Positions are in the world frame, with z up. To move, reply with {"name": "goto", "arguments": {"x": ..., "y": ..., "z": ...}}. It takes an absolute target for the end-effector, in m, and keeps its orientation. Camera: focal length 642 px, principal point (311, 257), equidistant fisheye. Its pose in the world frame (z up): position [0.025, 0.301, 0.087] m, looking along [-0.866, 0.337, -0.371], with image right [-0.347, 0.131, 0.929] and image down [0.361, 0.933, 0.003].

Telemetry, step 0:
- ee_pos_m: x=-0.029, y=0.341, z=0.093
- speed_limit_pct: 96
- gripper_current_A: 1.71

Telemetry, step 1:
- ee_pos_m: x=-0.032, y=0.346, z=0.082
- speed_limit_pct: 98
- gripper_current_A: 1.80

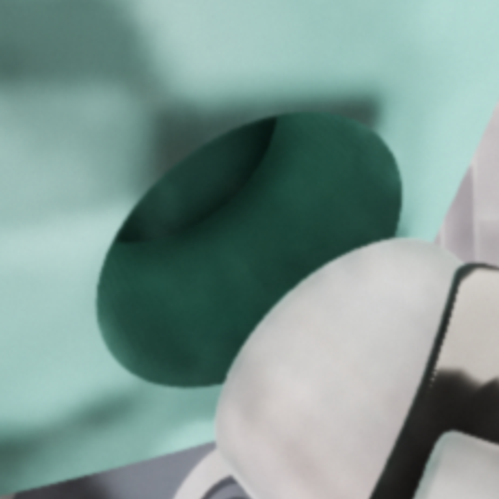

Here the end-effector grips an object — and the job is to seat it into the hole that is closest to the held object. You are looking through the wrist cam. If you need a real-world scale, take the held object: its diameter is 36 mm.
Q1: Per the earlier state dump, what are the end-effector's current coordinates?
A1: x=-0.032, y=0.346, z=0.082
